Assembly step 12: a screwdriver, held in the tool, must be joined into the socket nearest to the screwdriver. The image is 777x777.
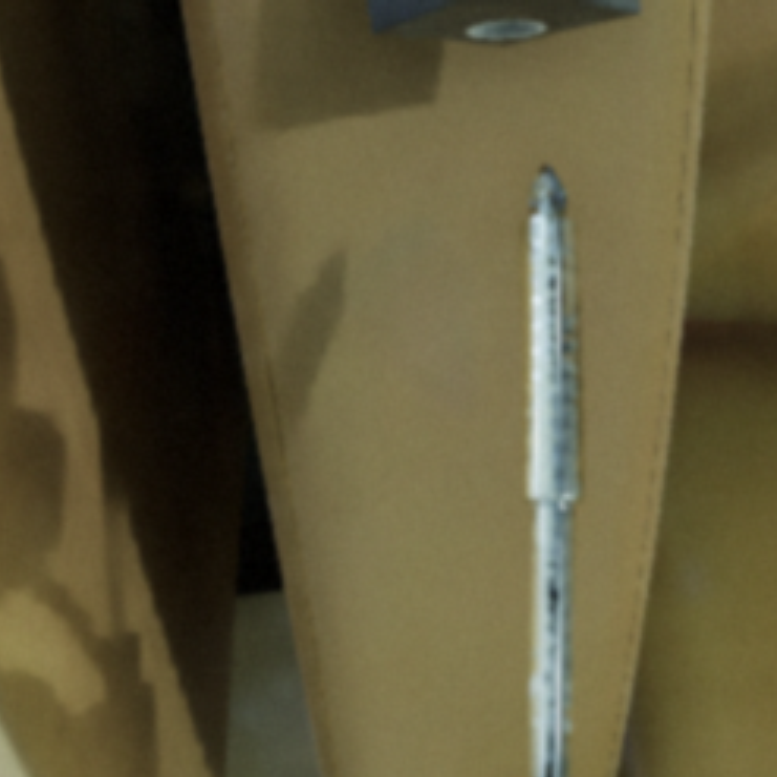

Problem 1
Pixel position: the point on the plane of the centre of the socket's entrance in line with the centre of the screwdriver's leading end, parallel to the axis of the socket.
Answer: (528, 17)
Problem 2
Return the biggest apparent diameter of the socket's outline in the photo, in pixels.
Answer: 67
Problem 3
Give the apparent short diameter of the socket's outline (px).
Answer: 14
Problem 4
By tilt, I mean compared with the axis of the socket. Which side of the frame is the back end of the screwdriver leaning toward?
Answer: Left
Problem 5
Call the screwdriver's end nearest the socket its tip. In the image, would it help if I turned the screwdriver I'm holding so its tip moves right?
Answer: No
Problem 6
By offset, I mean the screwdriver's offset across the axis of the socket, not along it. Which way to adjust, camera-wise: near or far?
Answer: Far.
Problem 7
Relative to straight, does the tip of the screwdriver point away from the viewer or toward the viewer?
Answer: away
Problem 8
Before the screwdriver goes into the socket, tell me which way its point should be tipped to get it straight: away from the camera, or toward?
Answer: Toward
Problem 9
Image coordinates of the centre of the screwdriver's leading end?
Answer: (545, 165)
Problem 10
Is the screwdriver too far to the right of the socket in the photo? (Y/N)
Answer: Y
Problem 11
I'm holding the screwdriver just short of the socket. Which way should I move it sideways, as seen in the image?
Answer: Left.
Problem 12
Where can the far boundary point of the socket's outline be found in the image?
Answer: (507, 36)
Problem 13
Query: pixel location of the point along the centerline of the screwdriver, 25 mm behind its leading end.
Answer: (550, 302)
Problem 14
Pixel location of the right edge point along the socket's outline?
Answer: (539, 27)
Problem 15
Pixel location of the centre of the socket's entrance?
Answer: (506, 29)
